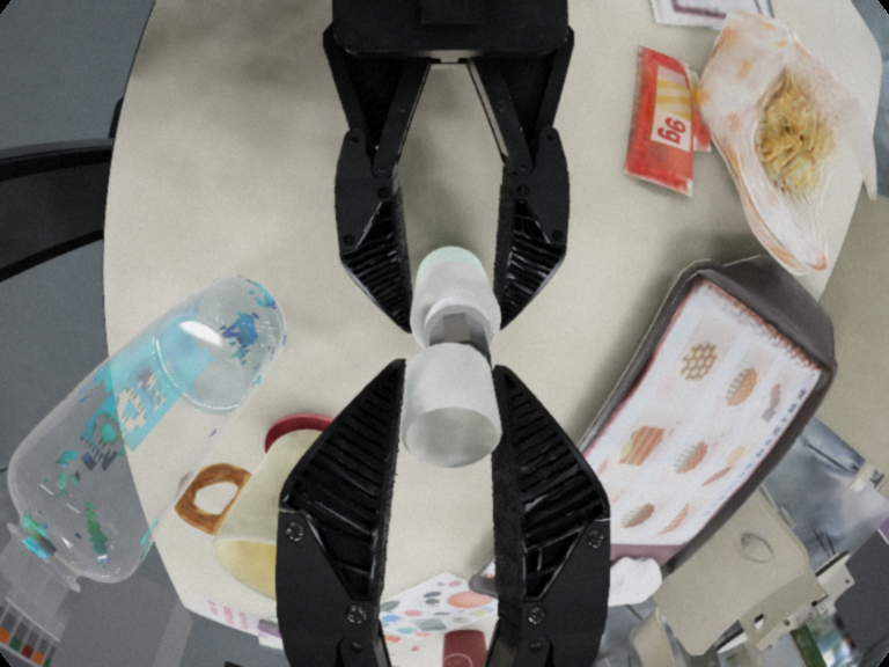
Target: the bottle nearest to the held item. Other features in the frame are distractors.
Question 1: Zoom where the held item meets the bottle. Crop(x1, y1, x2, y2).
crop(370, 290, 550, 470)
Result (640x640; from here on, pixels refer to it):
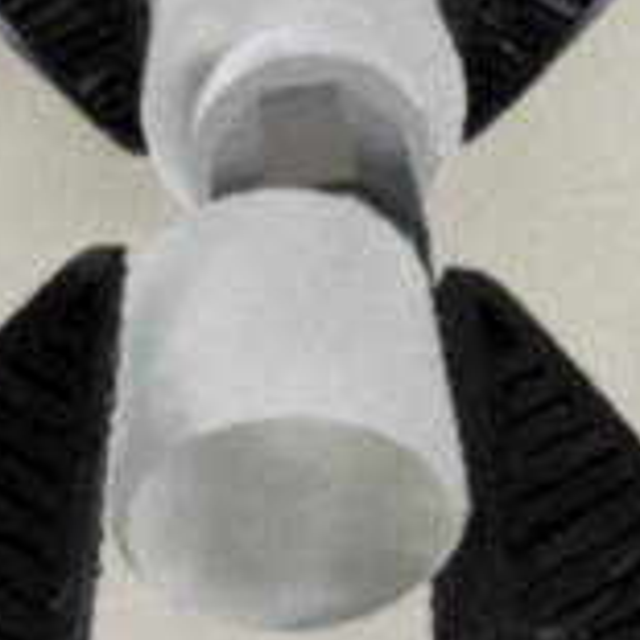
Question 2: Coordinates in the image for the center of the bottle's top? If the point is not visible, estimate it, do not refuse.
(324, 280)
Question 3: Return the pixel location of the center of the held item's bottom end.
(279, 315)
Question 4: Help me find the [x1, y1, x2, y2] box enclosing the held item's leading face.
[127, 188, 430, 425]
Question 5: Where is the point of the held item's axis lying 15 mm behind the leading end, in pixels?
(284, 429)
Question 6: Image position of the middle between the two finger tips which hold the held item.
(285, 268)
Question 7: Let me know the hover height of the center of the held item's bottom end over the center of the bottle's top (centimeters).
0.6
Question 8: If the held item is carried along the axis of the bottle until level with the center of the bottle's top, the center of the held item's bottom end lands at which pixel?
(277, 280)
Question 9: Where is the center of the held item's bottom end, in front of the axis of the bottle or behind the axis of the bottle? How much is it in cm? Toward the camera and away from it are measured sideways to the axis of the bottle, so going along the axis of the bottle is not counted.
0.0 cm
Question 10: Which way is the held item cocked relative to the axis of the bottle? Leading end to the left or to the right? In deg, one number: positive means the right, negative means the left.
0.5
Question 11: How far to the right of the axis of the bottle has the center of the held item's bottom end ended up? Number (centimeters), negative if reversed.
-0.4
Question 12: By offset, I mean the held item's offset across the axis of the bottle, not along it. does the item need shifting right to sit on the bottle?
yes
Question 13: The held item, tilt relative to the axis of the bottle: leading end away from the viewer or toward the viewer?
toward
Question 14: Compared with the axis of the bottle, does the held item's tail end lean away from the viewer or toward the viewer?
away
